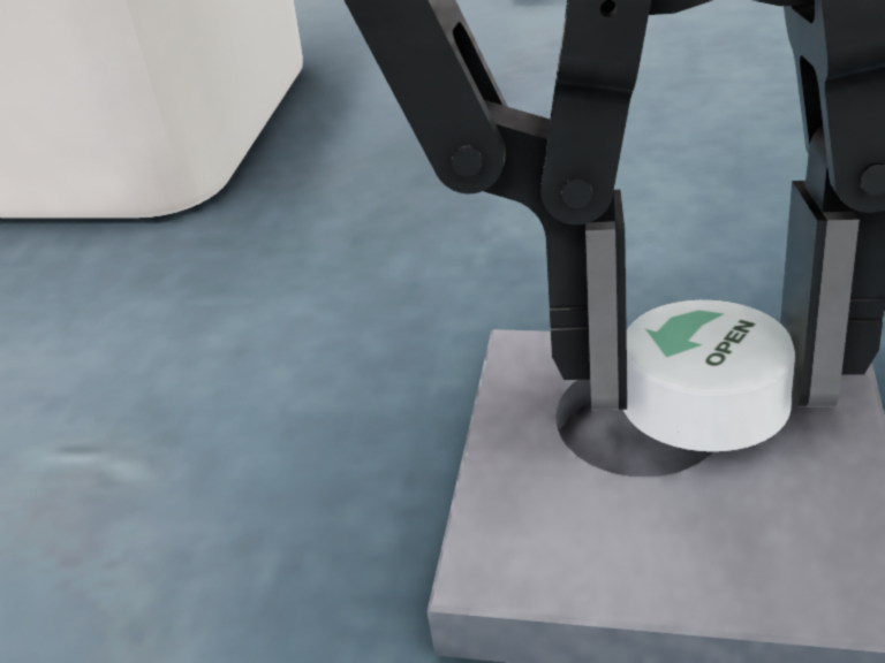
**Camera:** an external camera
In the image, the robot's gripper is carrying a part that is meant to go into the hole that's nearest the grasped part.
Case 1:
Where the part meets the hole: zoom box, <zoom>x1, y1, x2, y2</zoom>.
<zoom>385, 163, 885, 663</zoom>
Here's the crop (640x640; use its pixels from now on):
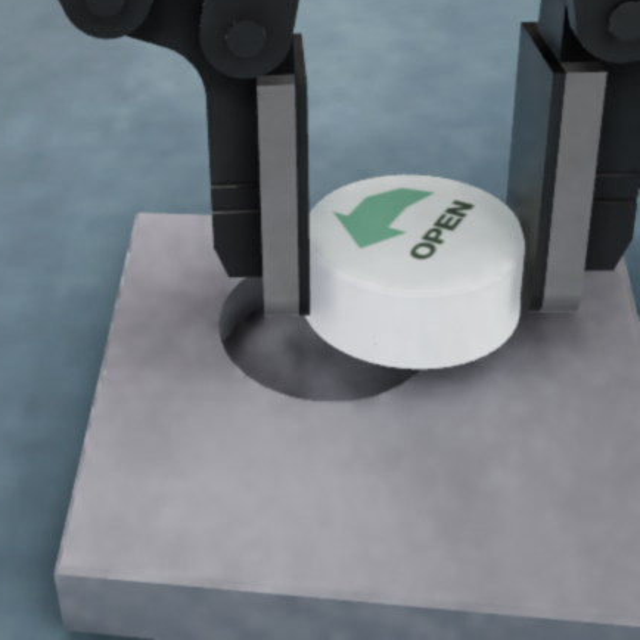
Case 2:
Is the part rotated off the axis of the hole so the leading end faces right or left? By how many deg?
right, 1°
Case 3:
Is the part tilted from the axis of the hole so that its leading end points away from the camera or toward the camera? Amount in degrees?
toward, 6°
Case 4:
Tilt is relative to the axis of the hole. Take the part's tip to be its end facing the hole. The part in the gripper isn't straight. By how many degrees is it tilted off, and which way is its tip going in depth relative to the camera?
6°, tip toward the camera
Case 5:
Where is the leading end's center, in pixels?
[408, 302]
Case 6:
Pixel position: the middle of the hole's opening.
[325, 323]
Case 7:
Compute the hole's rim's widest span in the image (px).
217 px
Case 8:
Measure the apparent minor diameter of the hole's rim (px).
146 px
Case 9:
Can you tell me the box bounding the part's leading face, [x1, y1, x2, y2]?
[301, 244, 519, 370]
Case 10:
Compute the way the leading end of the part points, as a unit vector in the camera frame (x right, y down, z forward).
[0.10, 0.84, 0.53]
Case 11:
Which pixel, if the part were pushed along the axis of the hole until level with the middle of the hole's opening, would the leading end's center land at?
[407, 320]
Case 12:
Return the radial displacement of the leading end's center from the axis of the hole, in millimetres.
12.5 mm
